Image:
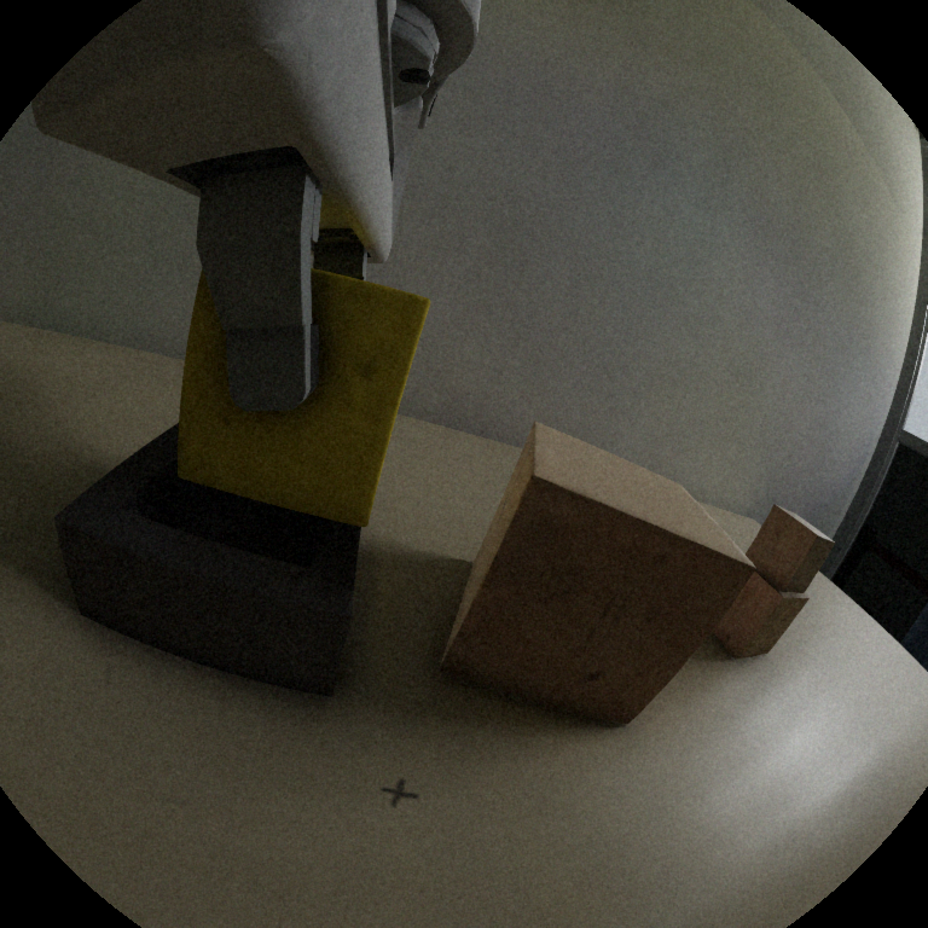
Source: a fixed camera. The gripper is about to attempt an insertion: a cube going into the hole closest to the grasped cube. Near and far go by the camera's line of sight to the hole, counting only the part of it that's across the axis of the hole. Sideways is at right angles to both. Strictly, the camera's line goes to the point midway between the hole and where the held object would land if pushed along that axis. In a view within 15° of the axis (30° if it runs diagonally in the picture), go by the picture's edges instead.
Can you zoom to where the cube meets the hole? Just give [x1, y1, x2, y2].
[0, 170, 500, 670]
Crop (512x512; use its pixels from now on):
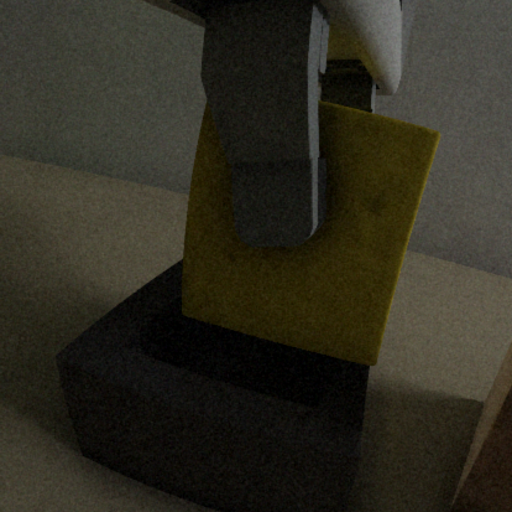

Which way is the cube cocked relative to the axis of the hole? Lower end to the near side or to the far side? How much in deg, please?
near side, 1°

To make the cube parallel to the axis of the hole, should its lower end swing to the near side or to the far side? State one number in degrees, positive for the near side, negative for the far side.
-1

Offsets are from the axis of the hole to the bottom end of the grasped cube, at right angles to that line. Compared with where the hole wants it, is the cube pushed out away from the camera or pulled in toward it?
Pushed out

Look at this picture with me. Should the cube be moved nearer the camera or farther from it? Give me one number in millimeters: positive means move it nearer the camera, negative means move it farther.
+5.5 mm

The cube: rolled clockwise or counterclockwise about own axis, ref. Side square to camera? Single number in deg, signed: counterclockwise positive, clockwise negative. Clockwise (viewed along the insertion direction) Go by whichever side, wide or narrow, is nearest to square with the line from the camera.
-12

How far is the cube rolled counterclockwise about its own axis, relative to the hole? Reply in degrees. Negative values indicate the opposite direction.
-1

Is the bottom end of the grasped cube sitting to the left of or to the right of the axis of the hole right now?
right

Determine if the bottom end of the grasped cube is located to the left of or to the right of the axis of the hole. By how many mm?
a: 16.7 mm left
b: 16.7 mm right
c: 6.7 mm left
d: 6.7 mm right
b

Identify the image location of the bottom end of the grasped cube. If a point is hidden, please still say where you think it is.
(299, 301)

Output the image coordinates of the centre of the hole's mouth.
(246, 326)

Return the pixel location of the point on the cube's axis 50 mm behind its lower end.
(330, 152)

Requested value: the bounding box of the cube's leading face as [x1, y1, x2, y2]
[180, 256, 388, 368]

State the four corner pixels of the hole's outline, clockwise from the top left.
(122, 346), (206, 272), (345, 311), (317, 407)

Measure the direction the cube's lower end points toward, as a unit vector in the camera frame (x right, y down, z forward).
[-0.31, 0.89, 0.33]

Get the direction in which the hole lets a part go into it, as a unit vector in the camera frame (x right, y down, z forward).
[-0.33, 0.88, 0.33]

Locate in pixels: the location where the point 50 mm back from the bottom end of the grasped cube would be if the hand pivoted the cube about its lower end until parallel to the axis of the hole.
(333, 153)

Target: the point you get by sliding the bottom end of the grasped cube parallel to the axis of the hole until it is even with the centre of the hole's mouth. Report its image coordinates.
(294, 325)

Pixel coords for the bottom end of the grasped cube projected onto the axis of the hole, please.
(249, 300)
